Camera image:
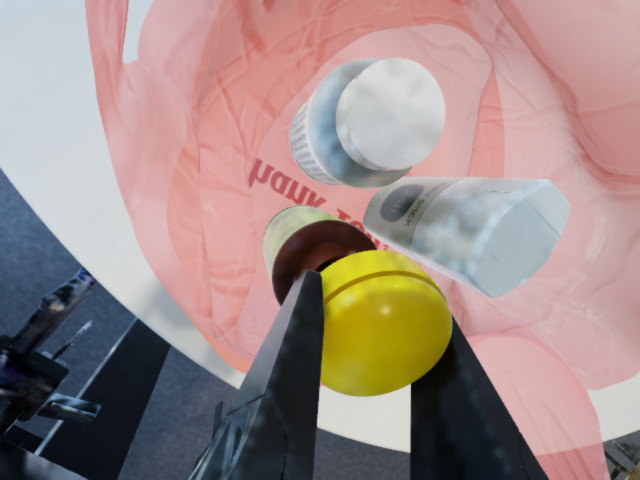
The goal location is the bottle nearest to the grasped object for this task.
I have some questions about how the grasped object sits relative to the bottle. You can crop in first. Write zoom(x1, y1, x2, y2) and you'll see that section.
zoom(220, 150, 500, 430)
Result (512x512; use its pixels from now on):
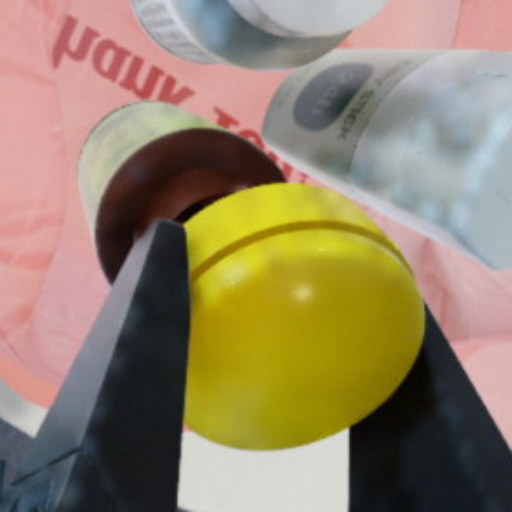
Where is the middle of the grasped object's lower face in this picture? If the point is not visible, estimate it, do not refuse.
[266, 291]
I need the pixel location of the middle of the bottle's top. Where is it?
[229, 267]
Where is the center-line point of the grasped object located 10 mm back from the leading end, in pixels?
[287, 335]
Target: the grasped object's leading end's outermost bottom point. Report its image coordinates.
[253, 382]
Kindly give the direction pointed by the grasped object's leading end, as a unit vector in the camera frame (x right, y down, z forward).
[-0.19, -0.46, 0.87]
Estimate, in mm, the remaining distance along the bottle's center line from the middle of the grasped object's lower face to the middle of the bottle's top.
26.3 mm
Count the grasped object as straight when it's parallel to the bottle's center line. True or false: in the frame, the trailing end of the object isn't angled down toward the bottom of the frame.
False
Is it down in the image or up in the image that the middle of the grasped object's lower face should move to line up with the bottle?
down
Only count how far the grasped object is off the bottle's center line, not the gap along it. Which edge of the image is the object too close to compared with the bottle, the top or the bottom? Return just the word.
top
